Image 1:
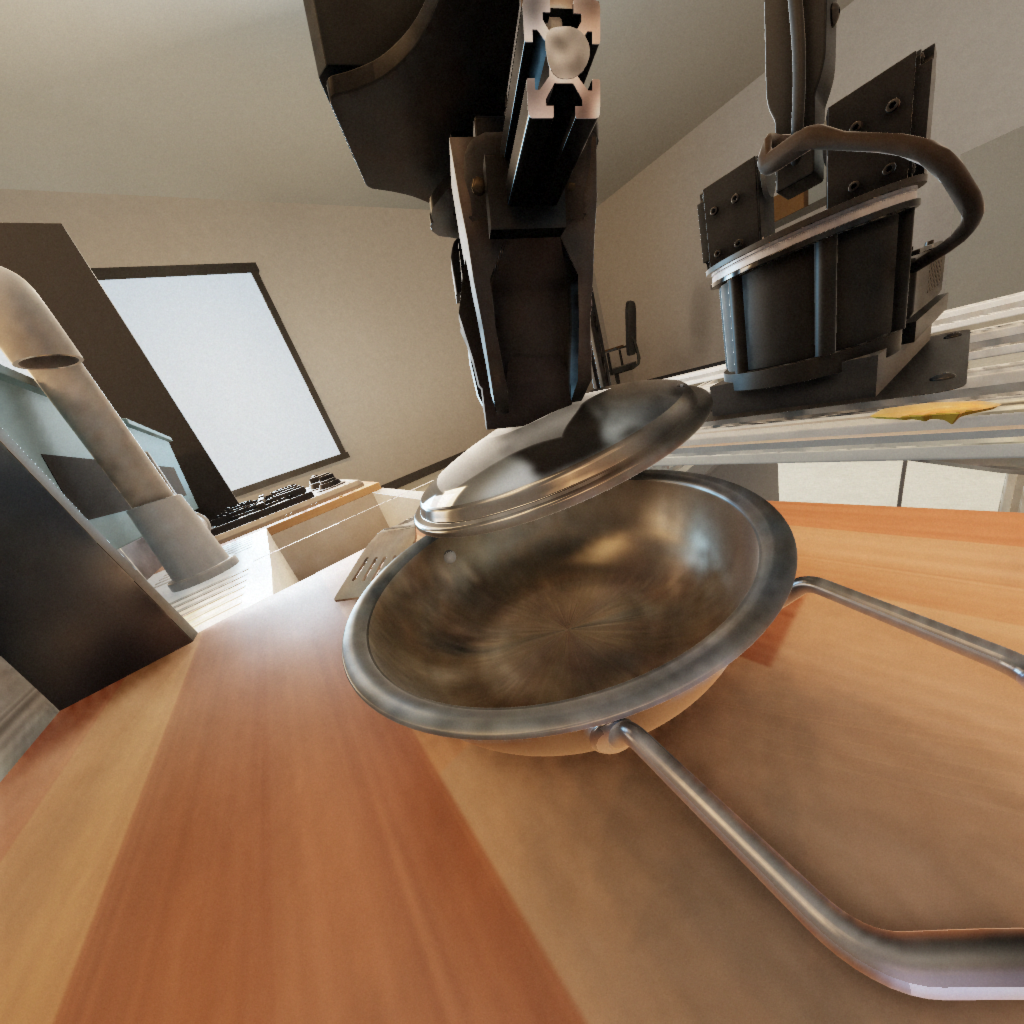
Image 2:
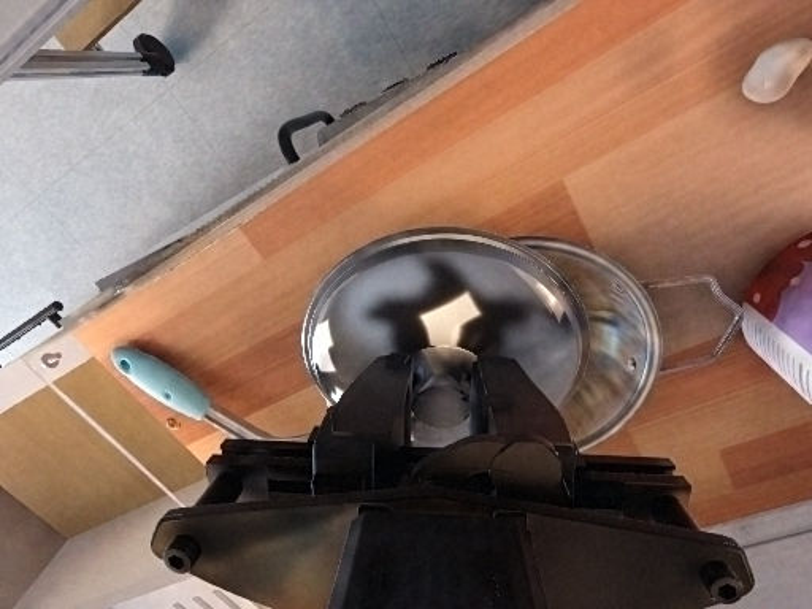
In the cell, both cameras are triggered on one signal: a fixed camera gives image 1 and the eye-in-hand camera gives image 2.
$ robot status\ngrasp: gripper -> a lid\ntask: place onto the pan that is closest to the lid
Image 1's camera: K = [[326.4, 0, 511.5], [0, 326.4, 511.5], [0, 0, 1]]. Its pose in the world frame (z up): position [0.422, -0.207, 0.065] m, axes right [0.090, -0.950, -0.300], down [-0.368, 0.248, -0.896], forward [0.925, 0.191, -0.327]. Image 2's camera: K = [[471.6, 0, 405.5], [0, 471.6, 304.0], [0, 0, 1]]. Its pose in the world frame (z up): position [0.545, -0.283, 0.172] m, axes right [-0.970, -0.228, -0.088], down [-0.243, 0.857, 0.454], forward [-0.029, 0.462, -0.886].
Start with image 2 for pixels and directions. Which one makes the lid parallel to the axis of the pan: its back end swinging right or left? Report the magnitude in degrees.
0°
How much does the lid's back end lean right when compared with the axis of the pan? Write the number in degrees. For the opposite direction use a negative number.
0
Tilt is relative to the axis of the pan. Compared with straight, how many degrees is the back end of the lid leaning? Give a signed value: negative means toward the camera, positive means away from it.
+7°
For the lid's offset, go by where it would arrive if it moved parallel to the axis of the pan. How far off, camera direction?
16.7 mm too close to the camera.
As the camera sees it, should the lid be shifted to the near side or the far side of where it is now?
the far side
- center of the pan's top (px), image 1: (539, 539)
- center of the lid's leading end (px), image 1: (547, 456)
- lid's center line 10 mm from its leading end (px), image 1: (535, 426)
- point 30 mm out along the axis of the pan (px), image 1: (502, 421)
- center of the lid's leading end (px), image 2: (442, 354)
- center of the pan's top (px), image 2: (518, 366)
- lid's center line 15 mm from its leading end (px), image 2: (441, 387)
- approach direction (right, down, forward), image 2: [0.09, -0.45, 0.89]
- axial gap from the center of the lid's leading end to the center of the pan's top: 13.7 mm
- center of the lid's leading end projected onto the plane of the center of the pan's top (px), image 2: (443, 332)
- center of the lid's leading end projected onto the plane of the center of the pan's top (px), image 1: (558, 495)
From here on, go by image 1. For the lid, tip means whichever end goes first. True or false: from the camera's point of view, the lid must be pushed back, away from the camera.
False
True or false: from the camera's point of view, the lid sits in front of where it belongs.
False
